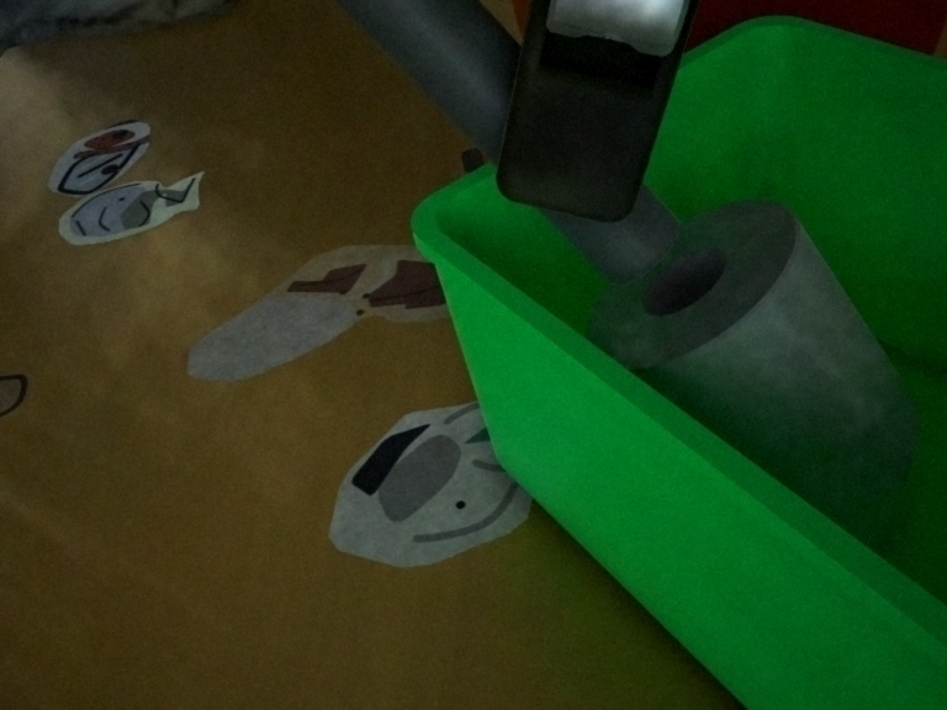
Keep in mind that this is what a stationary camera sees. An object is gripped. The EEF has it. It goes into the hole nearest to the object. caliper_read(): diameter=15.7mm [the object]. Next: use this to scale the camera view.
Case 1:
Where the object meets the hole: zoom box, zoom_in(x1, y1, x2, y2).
zoom_in(360, 40, 790, 470)
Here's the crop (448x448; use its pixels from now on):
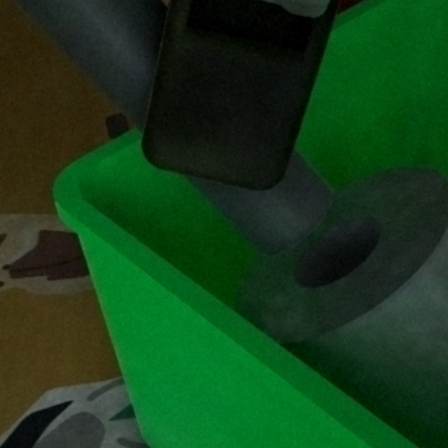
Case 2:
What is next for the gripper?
Swing the object's rear end 5.4 deg right and 5.1 deg towards the camera, pivoting on its leading end. Move the object 2.2 mm right. Then push it straight in.
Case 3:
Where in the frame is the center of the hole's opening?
[336, 251]
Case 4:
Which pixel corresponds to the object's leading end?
[298, 225]
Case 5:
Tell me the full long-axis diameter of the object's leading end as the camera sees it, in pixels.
97
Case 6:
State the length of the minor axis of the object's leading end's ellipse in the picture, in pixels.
33
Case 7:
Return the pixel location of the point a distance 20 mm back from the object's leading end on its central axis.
[217, 139]
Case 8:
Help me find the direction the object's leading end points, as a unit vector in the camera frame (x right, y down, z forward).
[0.70, 0.65, 0.29]
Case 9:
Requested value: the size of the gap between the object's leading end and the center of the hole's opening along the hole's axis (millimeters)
8.3
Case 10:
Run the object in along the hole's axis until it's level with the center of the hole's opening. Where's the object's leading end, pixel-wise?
[325, 260]
